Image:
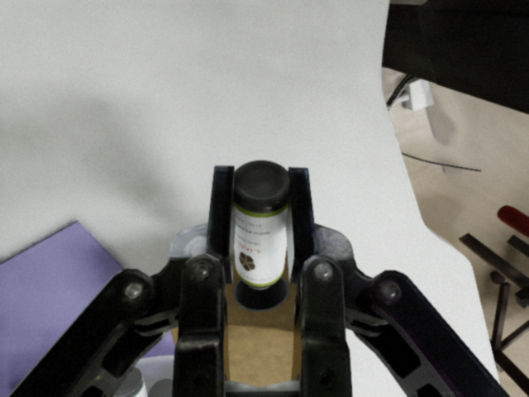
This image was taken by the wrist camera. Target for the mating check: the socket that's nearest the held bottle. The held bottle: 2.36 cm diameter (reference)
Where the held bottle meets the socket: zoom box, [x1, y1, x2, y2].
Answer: [130, 70, 370, 310]
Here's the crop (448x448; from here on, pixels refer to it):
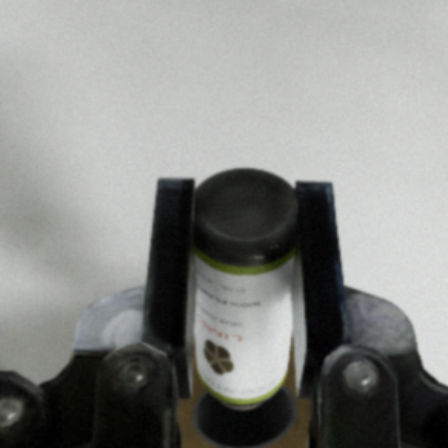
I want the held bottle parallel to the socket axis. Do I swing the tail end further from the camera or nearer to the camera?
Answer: Further
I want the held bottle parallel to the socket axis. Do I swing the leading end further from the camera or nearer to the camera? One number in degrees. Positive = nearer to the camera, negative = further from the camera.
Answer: 20
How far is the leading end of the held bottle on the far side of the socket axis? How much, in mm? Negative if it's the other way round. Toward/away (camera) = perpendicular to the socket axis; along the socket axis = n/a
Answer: 1
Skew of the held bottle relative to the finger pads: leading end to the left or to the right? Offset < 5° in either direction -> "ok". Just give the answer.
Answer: ok
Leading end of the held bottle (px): (241, 383)
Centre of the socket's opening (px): (244, 410)
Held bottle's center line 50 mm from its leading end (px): (244, 268)
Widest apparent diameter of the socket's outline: 97 px
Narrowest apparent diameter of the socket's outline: 68 px
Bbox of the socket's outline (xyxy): [196, 378, 292, 447]
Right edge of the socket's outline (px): (292, 405)
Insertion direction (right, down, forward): [0.07, 0.87, 0.49]
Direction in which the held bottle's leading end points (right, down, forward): [-0.02, 0.65, 0.76]
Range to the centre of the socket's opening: 20.1 cm
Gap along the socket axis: 9 mm
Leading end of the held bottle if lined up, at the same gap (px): (241, 384)
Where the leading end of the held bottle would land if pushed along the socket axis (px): (244, 409)
